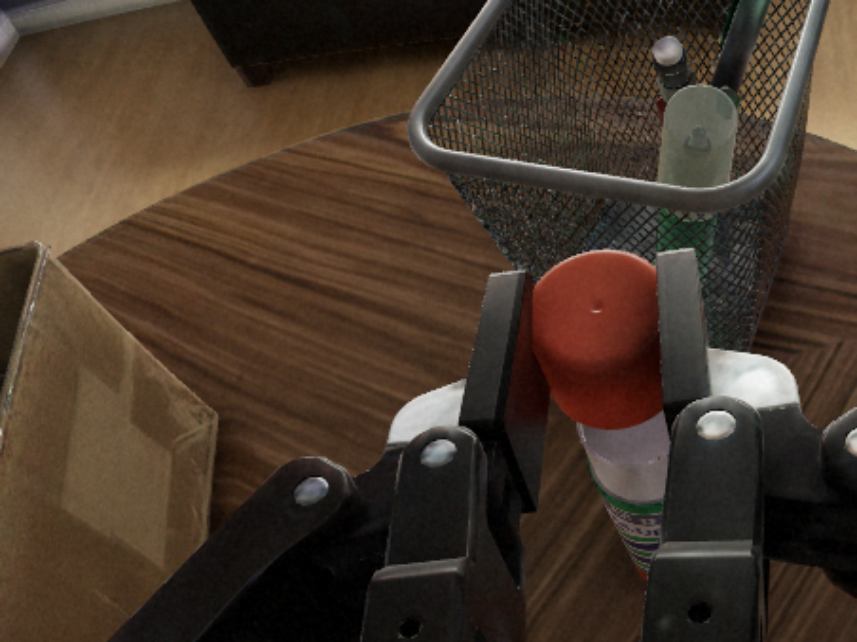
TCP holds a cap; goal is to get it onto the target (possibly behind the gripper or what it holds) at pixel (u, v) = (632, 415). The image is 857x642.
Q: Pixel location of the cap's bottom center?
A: (616, 368)
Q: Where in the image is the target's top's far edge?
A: (617, 368)
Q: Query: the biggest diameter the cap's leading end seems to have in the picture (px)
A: 139
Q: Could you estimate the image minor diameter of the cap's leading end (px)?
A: 117
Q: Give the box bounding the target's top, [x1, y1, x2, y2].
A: [576, 365, 690, 468]
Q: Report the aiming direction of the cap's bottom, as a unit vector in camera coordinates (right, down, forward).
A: [0.21, 0.68, 0.70]
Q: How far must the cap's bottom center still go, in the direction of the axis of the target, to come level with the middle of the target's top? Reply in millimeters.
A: 15.3 mm
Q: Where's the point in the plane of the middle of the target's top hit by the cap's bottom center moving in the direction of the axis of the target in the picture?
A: (627, 403)
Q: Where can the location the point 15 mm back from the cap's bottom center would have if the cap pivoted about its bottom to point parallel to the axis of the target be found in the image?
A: (602, 327)
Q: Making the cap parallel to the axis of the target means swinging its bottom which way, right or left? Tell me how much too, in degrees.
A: 0 deg
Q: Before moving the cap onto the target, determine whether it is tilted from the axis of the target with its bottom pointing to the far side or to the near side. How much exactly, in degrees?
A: 1 deg to the near side
